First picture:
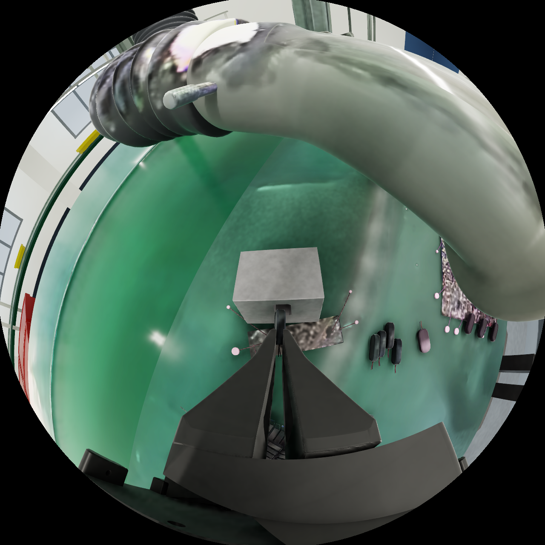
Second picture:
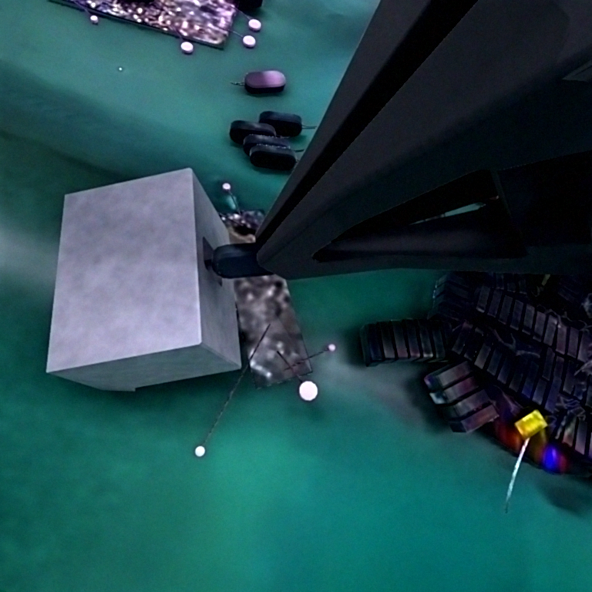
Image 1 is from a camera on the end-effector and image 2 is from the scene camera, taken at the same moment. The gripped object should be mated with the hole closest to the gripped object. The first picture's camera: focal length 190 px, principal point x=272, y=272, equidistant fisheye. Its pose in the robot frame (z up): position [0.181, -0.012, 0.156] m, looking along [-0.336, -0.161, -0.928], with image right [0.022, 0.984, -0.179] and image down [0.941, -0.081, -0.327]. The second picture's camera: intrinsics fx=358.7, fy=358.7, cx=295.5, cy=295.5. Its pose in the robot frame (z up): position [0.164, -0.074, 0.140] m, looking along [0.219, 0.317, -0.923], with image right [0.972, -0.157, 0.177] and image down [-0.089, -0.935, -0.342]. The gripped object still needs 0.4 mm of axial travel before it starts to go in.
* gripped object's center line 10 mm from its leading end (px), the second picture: x=246, y=260
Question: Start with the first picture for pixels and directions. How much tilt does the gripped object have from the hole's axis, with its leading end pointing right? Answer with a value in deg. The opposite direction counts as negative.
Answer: 0
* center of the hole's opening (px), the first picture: x=282, y=310
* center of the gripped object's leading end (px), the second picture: x=212, y=263
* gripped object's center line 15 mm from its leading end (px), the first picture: x=279, y=333
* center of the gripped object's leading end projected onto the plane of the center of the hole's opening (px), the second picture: x=210, y=263
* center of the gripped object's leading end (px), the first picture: x=280, y=309
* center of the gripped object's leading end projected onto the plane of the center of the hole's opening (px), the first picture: x=280, y=308
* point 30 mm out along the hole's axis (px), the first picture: x=282, y=358
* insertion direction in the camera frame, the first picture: [0.03, -0.80, 0.60]
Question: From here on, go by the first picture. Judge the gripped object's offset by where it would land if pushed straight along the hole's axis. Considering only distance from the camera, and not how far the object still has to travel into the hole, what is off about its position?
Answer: It is too close to the camera
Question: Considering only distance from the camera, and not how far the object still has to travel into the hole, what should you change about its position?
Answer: Move it farther from the camera
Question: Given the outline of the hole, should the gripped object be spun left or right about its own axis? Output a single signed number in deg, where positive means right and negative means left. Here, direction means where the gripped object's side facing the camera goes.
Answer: -16
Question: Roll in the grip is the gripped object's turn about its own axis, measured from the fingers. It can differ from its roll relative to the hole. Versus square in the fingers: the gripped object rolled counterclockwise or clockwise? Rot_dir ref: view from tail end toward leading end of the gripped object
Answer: clockwise
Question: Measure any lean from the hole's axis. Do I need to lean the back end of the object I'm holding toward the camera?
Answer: Yes.
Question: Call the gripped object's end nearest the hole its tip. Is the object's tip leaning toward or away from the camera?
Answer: It's leaning toward the camera.
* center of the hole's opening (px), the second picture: x=212, y=262
